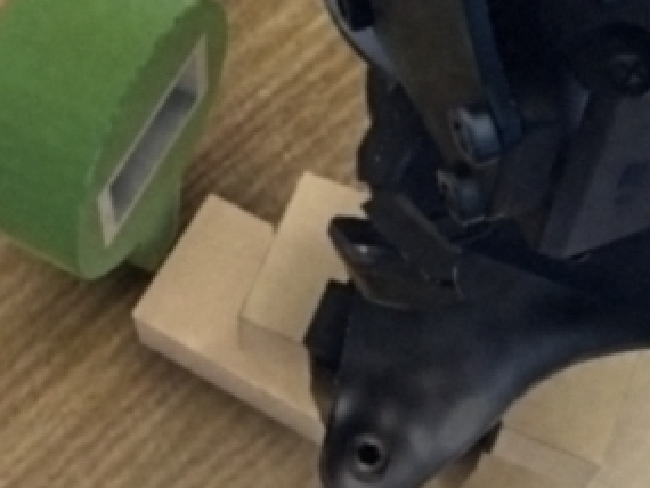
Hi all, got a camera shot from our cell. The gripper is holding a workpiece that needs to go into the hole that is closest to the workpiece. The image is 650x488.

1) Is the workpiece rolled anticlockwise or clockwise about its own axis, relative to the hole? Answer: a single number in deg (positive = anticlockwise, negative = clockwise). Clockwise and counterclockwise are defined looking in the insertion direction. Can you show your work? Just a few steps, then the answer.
Across its leading end, its midline runs from (237, 333) to (302, 187)
Matched to the hole, that would run from (237, 332) to (302, 188)
So it's rolled about 2° anticlockwise
So: 2
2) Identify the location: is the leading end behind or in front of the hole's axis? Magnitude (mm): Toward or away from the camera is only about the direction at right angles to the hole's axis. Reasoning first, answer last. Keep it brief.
Leading end at (270, 259), hole at (155, 140)
Gap along the axis ≈ 29.1 mm
Pushed straight in, it lands at (124, 187)
Its miss has a component of 8.3 px toward the viewer
Scale that way ≈ 1.54 px/mm
Offset = 8.3 / 1.54 = 5.4 mm
So: in front, 5.4 mm
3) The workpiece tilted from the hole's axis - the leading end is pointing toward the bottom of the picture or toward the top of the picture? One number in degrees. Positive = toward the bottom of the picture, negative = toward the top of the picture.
5
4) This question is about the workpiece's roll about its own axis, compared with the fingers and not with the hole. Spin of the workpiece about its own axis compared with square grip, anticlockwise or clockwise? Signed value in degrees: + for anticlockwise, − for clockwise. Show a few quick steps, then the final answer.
Across its leading end, its midline runs from (237, 333) to (302, 187)
Square in the fingers, that would run from (237, 333) to (302, 188)
So it's rolled about 1° anticlockwise
So: 1
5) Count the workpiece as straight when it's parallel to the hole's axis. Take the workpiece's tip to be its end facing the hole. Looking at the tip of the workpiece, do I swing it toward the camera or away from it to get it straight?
Away
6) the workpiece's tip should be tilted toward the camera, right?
no
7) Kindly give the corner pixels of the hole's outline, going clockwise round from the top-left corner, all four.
(195, 52), (198, 98), (115, 228), (109, 187)
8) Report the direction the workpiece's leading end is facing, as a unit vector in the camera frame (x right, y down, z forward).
[-0.89, -0.33, 0.32]
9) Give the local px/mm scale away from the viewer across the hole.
1.5
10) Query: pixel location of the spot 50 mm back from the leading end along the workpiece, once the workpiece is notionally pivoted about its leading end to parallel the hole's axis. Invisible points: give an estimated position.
(550, 396)
